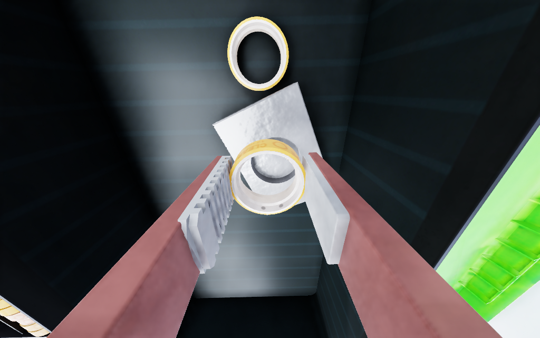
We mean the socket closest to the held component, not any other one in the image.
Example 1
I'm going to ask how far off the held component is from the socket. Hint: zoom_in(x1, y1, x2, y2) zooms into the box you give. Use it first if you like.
zoom_in(190, 60, 350, 220)
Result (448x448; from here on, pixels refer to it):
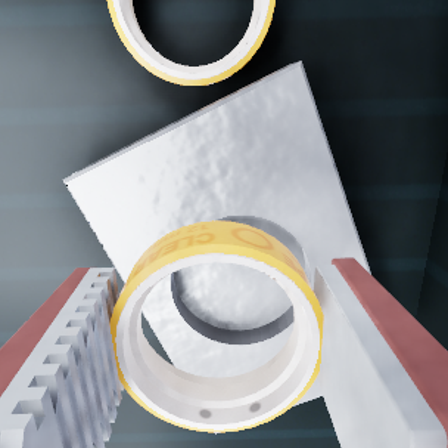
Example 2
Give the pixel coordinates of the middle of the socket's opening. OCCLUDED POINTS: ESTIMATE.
(240, 284)
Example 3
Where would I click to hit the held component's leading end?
(217, 311)
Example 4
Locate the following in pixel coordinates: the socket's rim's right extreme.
(311, 280)
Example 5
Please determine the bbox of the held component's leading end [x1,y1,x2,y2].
[124, 219, 310, 387]
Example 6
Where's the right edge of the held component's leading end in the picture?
(311, 305)
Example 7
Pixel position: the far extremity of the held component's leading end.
(223, 387)
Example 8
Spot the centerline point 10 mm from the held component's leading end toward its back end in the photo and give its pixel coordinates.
(218, 339)
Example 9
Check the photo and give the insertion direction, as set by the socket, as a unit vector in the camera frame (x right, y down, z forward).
[-0.01, -0.44, 0.90]
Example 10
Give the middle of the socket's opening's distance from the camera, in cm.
11.3 cm
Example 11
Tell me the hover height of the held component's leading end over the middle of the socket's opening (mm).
30.7 mm
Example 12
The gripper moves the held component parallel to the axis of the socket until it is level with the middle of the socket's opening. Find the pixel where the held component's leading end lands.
(217, 254)
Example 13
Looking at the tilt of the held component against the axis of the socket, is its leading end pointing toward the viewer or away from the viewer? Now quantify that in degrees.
0°
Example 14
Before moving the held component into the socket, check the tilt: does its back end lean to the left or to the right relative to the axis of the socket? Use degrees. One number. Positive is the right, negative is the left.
0
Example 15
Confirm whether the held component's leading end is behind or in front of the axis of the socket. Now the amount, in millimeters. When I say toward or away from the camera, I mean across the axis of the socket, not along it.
in front, 8.5 mm
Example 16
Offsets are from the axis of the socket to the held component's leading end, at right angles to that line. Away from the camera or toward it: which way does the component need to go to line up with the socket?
away
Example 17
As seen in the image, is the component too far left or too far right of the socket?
Too far left
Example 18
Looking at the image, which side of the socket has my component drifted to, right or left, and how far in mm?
Left, 5.2 mm
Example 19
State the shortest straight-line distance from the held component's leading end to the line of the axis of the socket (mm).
9.9 mm
